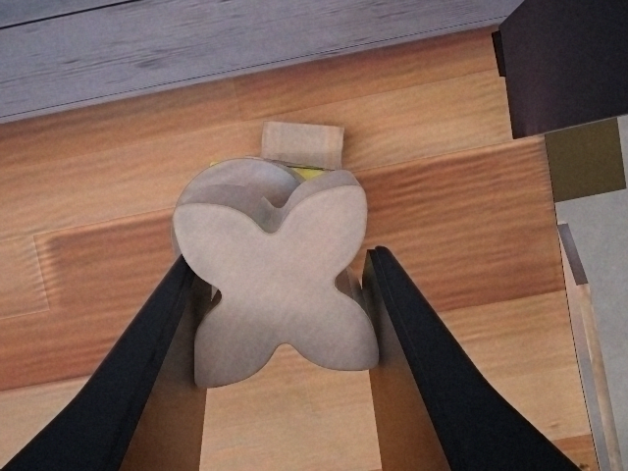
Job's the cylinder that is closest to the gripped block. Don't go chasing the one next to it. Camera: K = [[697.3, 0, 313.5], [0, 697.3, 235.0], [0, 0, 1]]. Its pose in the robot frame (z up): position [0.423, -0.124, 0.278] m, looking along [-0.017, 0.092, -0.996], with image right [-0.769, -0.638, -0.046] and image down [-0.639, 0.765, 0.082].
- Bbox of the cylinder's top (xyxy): [170, 157, 318, 307]
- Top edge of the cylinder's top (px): [243, 157]

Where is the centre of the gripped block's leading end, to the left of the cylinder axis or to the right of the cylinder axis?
Right

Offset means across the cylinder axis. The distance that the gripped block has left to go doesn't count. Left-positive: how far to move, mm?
9.2 mm

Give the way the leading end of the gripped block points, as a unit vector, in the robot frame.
[0.10, -0.03, -0.99]
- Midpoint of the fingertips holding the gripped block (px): [279, 263]

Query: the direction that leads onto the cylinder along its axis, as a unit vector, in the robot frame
[0.00, 0.00, -1.00]
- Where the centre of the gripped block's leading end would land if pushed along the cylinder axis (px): [293, 241]
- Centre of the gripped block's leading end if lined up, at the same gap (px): [226, 242]
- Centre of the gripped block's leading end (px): [284, 252]

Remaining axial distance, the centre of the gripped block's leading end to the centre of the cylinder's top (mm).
Can't tell exactly from nearly end-on: probably 12 to 26 mm. A side view would settle it.

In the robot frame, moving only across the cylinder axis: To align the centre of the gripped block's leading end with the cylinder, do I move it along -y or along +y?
+y

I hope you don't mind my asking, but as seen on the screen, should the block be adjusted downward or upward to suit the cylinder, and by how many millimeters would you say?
Upward, 1.5 mm

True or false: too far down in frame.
True

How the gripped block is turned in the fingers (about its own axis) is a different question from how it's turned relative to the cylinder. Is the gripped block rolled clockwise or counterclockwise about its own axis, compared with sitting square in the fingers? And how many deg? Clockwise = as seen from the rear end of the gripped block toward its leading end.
Counterclockwise, 5 degrees

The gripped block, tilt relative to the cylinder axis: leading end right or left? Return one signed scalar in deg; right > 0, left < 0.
-3

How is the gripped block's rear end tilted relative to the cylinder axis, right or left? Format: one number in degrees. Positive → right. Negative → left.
3
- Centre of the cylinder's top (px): [244, 233]
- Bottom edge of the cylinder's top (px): [244, 307]
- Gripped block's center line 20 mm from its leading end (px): [279, 281]
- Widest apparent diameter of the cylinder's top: 150 px
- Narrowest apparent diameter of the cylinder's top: 147 px

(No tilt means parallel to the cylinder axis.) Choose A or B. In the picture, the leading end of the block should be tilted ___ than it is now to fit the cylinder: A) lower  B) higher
A
